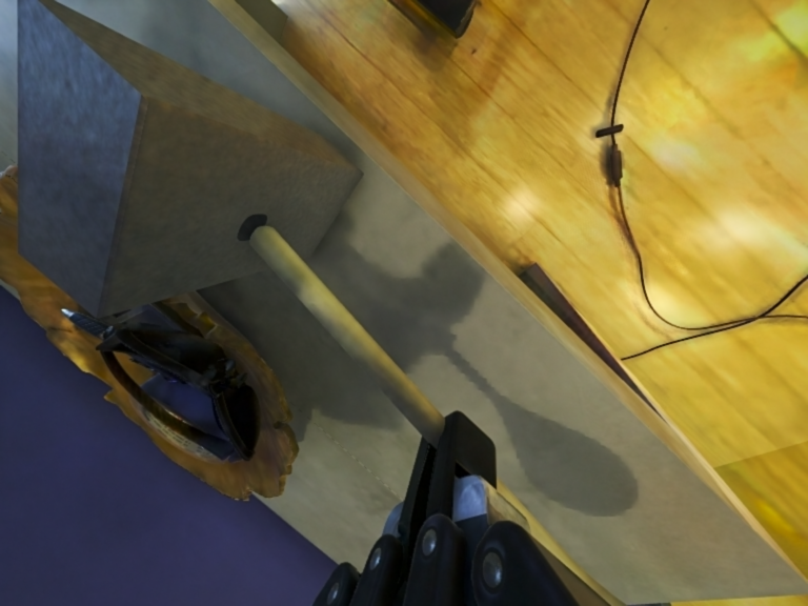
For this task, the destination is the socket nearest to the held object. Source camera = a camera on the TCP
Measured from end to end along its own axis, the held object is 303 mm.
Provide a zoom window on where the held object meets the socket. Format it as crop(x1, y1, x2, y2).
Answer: crop(210, 200, 330, 320)
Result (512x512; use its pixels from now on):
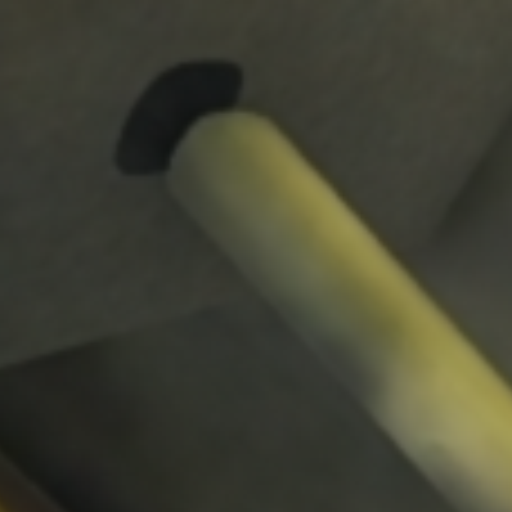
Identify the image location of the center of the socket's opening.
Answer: x=181, y=118
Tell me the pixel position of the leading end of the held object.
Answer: x=213, y=148
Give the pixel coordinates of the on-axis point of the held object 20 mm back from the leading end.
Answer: x=350, y=298
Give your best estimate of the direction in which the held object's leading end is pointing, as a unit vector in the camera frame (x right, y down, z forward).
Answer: [-0.68, -0.73, 0.06]
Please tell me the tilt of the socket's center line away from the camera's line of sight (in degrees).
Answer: 61
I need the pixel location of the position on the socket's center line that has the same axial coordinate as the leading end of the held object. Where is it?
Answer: x=203, y=138
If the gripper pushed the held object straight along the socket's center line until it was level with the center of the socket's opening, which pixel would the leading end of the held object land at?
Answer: x=191, y=128
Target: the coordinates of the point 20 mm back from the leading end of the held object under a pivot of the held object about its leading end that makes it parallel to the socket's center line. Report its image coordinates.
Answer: x=371, y=290
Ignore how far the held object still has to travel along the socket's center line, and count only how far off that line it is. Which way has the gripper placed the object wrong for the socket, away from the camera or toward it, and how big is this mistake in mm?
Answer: Away from the camera, 2.4 mm.
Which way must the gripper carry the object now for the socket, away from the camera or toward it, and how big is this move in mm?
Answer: Toward the camera, 2.4 mm.
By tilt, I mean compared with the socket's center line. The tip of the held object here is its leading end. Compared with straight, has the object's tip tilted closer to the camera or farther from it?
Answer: Farther from the camera.
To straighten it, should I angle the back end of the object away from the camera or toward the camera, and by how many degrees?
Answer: Away from the camera, 6 degrees
